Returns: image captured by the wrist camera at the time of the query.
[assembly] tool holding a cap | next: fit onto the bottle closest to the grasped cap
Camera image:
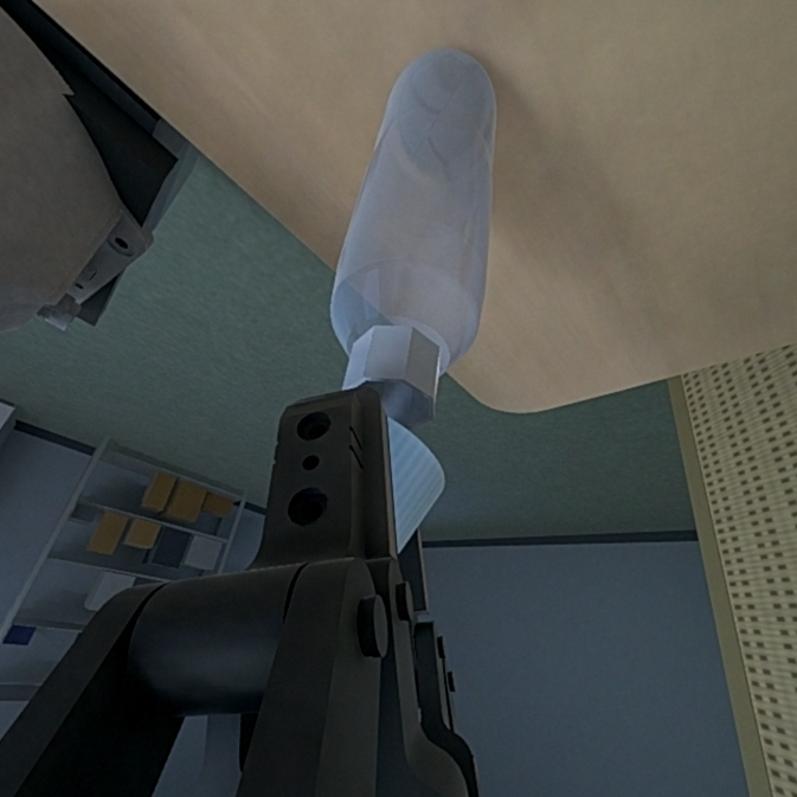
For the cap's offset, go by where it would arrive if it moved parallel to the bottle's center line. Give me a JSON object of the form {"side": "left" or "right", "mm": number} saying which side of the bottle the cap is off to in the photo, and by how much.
{"side": "right", "mm": 2}
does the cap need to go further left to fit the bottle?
yes
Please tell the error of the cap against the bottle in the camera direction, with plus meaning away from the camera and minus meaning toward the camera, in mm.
-6 mm
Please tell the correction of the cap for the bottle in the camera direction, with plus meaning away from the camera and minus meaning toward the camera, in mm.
+6 mm
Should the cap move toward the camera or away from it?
away
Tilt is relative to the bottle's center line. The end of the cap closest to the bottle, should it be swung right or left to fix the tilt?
It should be swung left.
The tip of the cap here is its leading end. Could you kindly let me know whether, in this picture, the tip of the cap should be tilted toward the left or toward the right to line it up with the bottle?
The tip should be tilted toward the left.
